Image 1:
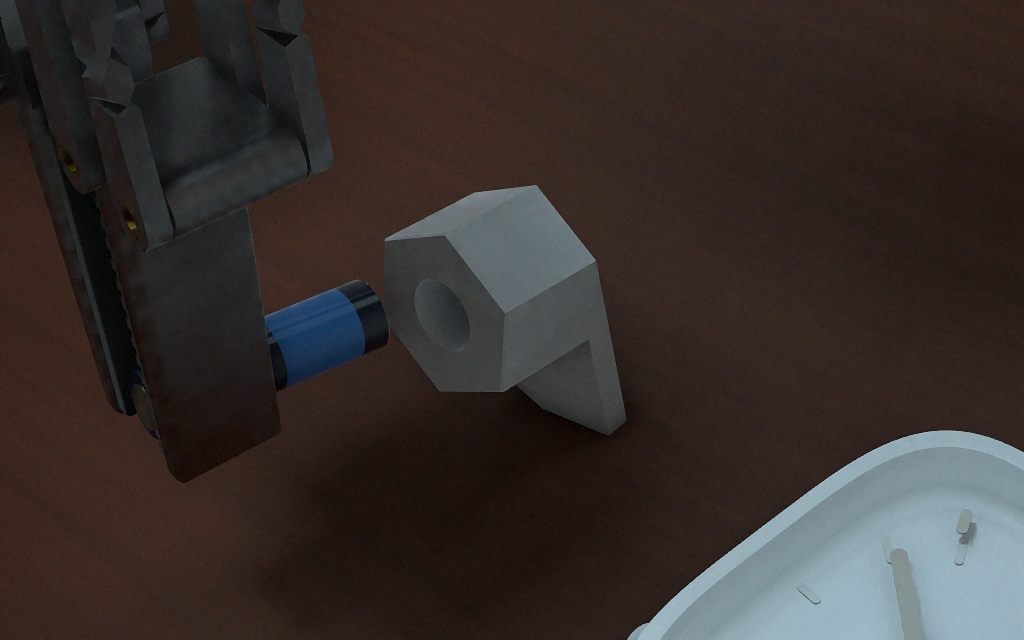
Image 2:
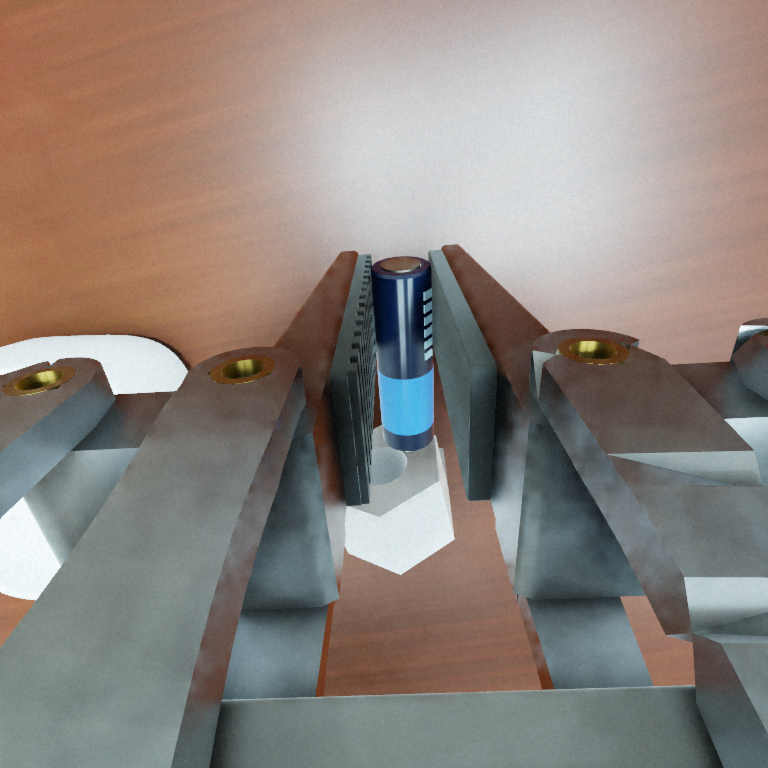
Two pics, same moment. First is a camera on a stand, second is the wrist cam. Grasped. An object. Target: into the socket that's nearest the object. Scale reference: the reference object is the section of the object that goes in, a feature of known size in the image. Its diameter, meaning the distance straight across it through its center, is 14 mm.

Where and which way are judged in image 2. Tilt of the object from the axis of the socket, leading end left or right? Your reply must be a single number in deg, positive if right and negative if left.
-10
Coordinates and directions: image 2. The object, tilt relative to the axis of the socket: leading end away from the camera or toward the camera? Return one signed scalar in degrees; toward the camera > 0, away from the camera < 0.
0
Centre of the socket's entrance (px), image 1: [441, 315]
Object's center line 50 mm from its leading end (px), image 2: [400, 264]
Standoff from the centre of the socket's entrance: 7.9 mm
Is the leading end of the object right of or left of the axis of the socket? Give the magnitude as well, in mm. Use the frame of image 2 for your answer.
Right, 9.5 mm
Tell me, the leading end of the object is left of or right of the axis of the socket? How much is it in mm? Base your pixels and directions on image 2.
Right, 9.5 mm
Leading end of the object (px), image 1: [377, 310]
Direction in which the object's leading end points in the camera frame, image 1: [0.80, -0.35, 0.48]
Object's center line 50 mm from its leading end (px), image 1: [144, 406]
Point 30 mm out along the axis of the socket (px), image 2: [353, 382]
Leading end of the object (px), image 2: [408, 440]
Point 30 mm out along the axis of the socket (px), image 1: [325, 381]
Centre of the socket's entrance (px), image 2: [381, 465]
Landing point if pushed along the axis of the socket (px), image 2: [414, 460]
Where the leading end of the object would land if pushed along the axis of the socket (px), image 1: [407, 293]
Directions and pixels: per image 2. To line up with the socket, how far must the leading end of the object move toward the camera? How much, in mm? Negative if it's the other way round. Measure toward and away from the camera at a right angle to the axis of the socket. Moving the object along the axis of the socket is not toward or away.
-2.1
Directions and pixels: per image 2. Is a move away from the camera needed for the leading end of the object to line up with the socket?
Yes
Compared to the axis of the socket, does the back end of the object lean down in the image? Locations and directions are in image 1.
No
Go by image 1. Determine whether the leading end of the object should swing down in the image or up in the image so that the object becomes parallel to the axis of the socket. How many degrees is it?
Up, 6 degrees
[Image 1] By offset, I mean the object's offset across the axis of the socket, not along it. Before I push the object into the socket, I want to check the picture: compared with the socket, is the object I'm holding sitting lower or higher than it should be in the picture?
higher
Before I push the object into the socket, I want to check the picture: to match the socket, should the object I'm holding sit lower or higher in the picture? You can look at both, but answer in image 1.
lower
